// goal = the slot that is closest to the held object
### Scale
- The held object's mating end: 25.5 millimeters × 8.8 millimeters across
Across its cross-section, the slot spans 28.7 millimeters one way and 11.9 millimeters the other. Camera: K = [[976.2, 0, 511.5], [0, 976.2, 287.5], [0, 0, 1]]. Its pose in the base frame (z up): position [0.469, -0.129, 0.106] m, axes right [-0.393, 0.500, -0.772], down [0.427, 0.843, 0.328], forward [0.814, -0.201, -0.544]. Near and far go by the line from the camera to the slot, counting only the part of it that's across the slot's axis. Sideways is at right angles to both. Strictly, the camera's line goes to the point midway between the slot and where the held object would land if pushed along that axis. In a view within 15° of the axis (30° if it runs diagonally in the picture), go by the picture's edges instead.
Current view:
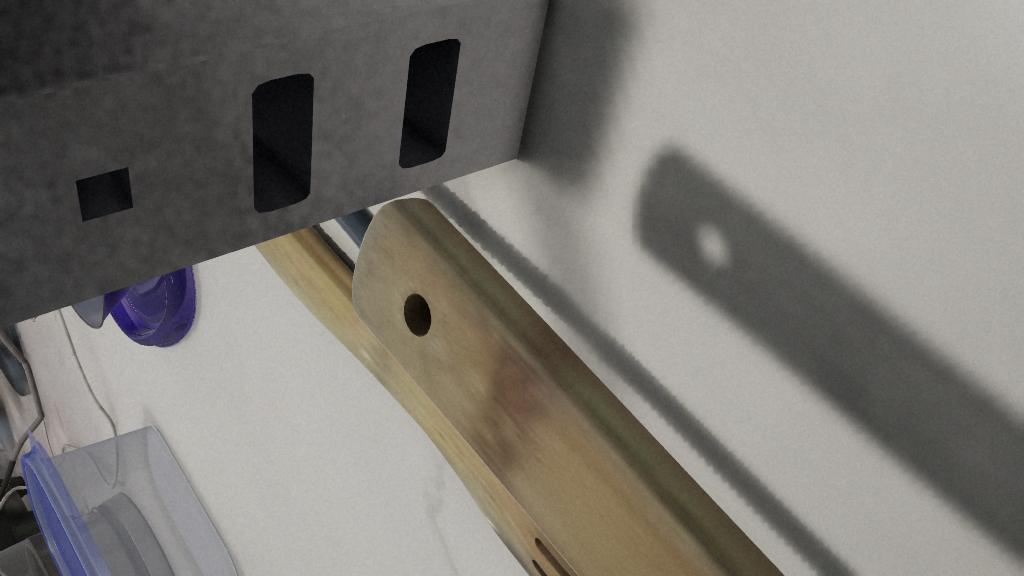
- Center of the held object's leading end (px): (375, 244)
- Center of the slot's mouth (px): (283, 145)
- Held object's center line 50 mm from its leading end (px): (551, 437)
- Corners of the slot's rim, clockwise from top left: (251, 84), (314, 70), (310, 199), (254, 216)
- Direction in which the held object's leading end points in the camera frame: [-0.61, -0.61, 0.51]
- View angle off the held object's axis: 52°
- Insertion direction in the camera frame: [-0.61, -0.60, 0.51]
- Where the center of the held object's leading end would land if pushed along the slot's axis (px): (309, 173)
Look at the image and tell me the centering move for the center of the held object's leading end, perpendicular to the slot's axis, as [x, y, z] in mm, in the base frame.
[-7.4, -3.2, 5.6]
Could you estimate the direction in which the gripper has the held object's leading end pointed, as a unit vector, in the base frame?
[0.39, -0.92, -0.01]
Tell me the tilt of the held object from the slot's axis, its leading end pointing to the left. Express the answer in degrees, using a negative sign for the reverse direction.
-1
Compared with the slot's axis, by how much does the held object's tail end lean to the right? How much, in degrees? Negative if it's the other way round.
-1
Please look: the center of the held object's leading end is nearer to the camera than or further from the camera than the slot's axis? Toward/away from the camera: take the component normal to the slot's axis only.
Further
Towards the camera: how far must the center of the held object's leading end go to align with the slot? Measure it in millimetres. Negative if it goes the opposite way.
+9.8
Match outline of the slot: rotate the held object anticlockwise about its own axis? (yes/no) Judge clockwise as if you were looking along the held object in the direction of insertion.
Yes
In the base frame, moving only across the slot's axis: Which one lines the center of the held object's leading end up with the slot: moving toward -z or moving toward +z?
+z
